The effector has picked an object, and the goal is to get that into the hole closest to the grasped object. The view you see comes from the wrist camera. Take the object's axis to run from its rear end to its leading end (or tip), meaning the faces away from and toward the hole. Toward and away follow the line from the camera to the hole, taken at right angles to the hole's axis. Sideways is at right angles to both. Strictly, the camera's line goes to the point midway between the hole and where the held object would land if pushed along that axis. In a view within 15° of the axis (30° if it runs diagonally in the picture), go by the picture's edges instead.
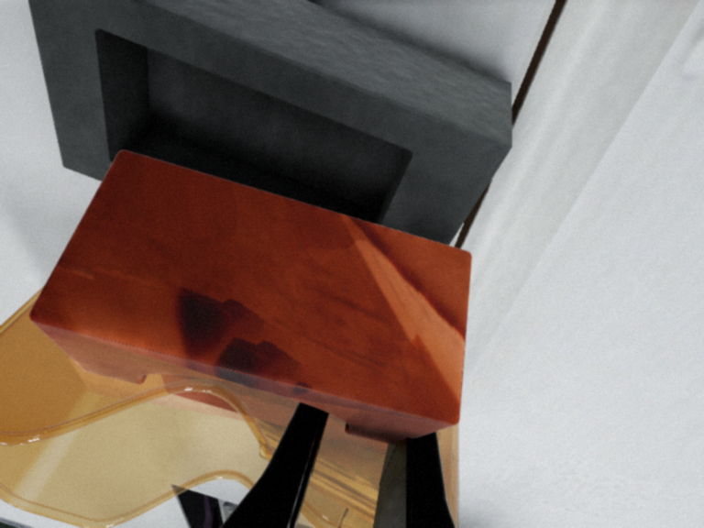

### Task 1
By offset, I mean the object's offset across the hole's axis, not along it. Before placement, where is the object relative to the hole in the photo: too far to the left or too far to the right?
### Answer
It's too far to the right.
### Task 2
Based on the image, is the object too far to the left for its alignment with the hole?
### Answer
No
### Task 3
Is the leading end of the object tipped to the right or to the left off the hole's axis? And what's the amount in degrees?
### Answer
9° left
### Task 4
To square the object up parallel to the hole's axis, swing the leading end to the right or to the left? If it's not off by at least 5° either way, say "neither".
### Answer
right
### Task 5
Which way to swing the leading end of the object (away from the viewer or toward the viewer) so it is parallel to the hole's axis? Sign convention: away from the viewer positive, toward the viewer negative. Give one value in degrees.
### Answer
+13
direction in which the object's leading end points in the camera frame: [0.18, -0.86, 0.47]
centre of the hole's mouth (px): [247, 157]
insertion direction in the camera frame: [0.22, -0.69, 0.68]
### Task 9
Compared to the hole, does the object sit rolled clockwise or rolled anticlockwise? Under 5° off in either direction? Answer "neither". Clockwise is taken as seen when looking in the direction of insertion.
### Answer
neither
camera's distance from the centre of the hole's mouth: 10.1 cm
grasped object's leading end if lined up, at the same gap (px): [217, 200]
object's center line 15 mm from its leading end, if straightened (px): [265, 302]
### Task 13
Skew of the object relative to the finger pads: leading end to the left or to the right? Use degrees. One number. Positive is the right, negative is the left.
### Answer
-1
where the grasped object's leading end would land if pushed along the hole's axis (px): [314, 198]
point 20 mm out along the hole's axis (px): [203, 220]
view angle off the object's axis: 61°
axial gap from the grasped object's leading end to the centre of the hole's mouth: 14.2 mm
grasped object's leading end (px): [293, 243]
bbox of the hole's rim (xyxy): [94, 26, 414, 259]
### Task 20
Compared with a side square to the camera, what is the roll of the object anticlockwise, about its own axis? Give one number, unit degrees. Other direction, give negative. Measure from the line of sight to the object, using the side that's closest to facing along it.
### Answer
0
